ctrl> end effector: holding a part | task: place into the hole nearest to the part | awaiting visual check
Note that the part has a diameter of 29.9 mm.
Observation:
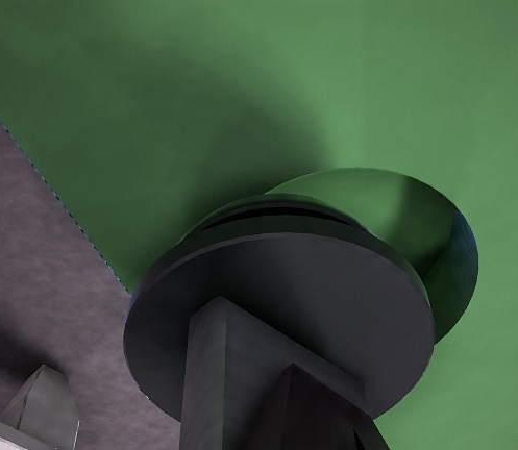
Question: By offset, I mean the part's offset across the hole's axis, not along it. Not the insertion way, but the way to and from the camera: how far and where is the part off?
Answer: 7.0 mm too close to the camera

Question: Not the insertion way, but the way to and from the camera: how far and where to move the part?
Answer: 7.0 mm farther from the camera

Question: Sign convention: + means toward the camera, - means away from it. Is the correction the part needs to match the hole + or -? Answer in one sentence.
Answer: The correction is -.

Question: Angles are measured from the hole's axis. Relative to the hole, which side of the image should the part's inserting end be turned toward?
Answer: Left

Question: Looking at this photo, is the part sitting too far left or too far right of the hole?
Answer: It's sitting too far left.

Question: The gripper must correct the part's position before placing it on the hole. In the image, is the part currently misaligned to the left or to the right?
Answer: To the left

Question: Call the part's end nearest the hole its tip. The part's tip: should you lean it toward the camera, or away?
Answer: away
